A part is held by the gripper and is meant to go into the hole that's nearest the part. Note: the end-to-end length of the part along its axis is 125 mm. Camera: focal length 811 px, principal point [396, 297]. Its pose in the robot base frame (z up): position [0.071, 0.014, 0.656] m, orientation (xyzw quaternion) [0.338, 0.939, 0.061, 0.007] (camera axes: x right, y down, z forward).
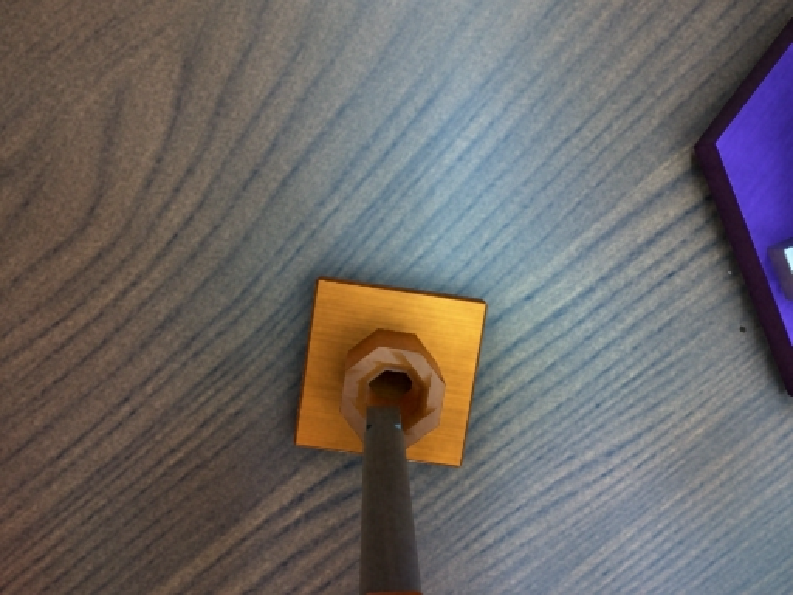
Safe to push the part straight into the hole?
Not yet. Tilt the part's tail end 4° up in the image, pivoting on its leading end. Move the part 2.6 mm right and 2.2 mm up in the image. Then slide it straight in.
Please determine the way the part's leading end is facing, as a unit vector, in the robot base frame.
[-0.04, -0.05, -1.00]
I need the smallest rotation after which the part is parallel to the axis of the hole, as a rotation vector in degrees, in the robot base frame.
[3, -2, 0]
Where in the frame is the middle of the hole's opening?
[392, 398]
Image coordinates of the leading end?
[382, 417]
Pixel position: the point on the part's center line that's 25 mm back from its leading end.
[384, 456]
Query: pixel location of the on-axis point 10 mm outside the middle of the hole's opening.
[393, 408]
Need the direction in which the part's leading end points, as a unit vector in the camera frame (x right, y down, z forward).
[-0.03, -0.19, 0.98]
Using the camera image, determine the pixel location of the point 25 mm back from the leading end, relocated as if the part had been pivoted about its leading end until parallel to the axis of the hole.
[384, 449]
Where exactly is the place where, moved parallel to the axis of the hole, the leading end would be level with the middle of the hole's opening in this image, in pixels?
[382, 406]
